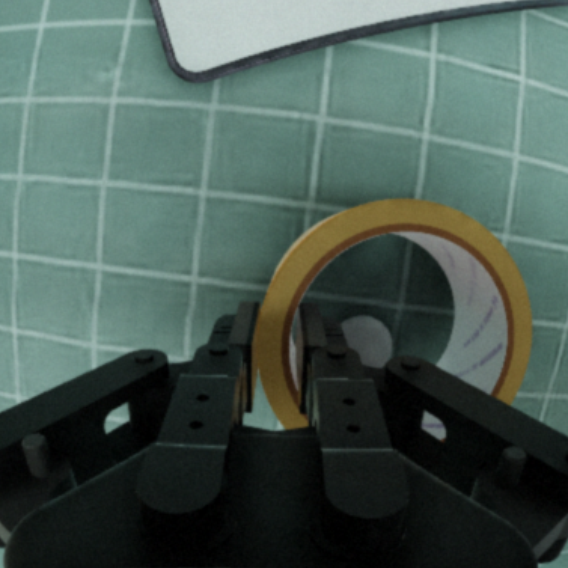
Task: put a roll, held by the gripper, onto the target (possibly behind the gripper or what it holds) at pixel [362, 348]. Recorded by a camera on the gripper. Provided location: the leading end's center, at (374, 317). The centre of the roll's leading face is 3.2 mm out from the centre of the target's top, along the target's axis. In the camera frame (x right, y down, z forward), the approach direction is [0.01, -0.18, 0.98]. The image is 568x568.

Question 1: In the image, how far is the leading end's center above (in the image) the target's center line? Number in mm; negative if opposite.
15.3
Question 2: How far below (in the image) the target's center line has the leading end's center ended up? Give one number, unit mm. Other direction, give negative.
-15.3
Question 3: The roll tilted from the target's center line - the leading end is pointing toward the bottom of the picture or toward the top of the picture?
Down
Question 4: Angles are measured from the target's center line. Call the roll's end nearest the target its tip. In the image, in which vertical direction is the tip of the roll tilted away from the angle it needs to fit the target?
Down
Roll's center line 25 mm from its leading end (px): (386, 329)
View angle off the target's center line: 21°
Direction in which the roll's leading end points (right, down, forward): [0.03, -0.11, 0.99]
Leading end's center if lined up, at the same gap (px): (363, 350)
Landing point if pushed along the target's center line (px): (373, 315)
